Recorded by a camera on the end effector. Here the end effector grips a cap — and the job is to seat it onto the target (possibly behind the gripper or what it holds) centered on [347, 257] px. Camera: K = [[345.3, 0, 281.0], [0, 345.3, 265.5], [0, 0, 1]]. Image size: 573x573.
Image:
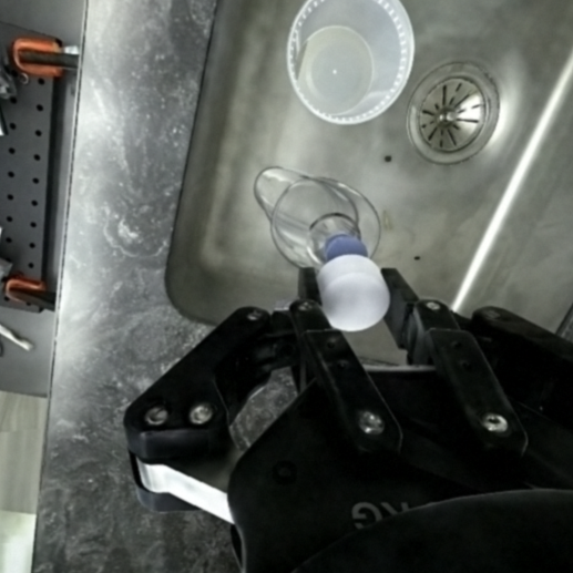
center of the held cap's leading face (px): [348, 283]
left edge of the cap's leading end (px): [315, 283]
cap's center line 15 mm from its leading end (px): [354, 301]
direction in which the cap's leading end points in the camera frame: [0.00, -0.49, 0.87]
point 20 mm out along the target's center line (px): [358, 271]
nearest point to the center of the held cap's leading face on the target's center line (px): [349, 260]
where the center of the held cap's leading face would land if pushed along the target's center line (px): [346, 279]
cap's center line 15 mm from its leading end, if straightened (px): [356, 296]
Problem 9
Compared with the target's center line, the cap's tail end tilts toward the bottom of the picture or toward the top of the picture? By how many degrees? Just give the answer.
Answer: down, 10°
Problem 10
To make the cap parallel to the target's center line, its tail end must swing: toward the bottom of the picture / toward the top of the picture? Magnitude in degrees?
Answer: up, 10°
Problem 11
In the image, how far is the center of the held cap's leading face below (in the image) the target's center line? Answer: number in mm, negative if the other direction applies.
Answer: 11.6
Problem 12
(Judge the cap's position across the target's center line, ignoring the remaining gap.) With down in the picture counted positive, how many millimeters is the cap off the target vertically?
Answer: 11.6 mm
